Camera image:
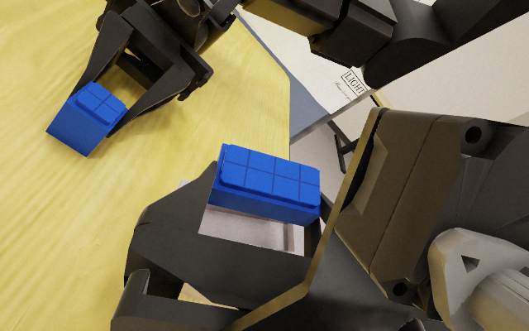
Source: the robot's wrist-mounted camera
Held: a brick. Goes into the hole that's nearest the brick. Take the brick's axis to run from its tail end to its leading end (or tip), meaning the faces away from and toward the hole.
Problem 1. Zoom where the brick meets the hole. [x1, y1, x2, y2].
[100, 120, 310, 330]
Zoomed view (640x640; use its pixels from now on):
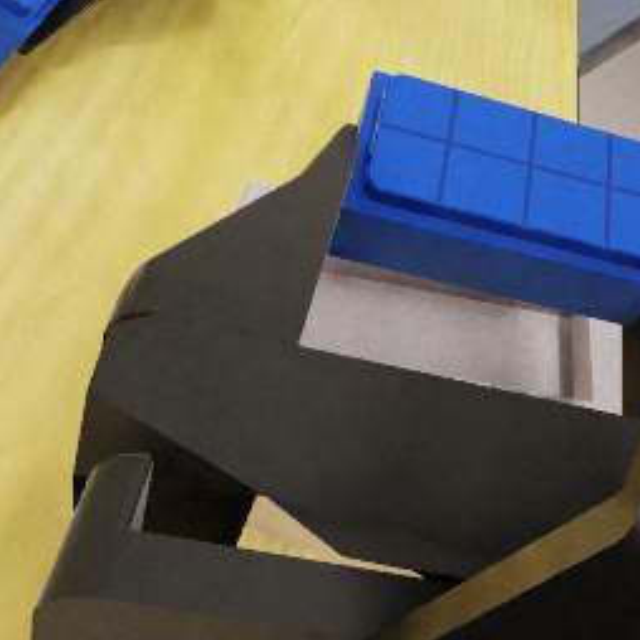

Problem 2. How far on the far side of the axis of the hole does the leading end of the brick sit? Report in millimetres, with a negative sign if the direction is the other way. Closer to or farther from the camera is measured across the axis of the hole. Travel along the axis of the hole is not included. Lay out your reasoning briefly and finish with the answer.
Leading end at (491, 223), hole at (453, 313)
Gap along the axis ≈ 37.6 mm
Pushed straight in, it lands at (454, 335)
Its miss has a component of 20.5 px toward the camera
Scale that way ≈ 3.27 px/mm
Offset = 20.5 / 3.27 = 6.3 mm
Answer: -6.3

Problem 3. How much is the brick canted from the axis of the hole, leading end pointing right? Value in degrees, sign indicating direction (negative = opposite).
-9

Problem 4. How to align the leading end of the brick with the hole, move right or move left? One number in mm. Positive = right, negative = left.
-1.9

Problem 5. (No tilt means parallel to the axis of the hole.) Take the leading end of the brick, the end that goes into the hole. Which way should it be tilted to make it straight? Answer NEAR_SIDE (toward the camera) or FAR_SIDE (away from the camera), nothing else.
NEAR_SIDE

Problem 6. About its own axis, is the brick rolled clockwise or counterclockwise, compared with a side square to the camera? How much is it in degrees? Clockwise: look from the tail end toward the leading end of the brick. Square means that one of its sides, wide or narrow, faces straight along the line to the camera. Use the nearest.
Counterclockwise, 23°

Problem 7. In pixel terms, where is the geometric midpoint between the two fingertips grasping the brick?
(501, 189)

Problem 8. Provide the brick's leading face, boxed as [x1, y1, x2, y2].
[323, 122, 631, 327]

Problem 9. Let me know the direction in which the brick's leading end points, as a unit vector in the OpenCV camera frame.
[-0.32, 0.53, 0.78]

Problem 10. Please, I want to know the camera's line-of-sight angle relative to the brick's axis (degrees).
33°

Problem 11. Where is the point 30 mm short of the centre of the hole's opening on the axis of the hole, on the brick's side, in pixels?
(481, 226)

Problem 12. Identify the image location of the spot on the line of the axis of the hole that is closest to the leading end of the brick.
(488, 202)
